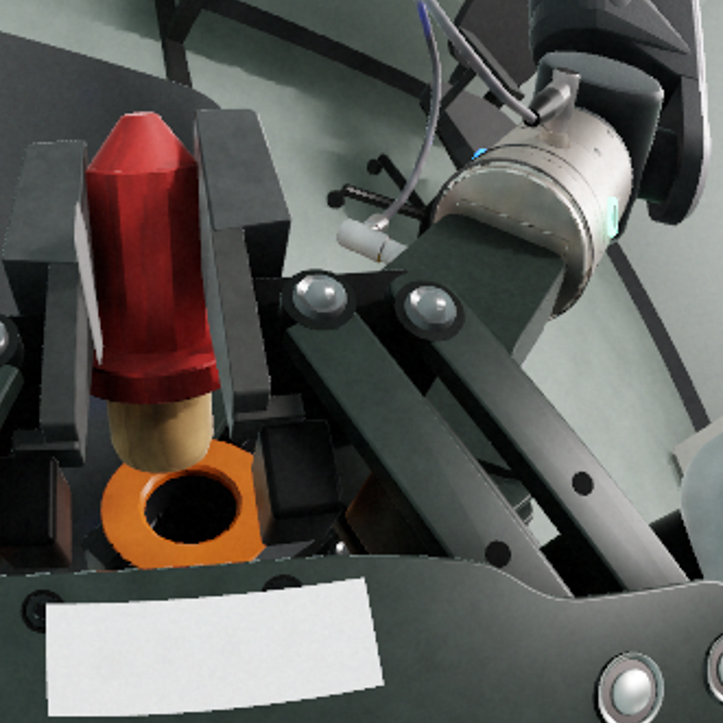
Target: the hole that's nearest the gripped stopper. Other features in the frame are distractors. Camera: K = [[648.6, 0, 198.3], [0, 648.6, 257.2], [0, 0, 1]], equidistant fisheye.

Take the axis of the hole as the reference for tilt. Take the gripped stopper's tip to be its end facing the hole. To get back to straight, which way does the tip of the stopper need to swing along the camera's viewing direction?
Away from the camera
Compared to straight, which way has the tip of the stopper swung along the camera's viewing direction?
Toward the camera
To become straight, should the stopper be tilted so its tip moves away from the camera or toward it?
It should be tilted so its tip moves away from the camera.
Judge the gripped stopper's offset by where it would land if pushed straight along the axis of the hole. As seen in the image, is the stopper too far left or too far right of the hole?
Too far left
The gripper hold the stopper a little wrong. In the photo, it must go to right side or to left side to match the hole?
Right side
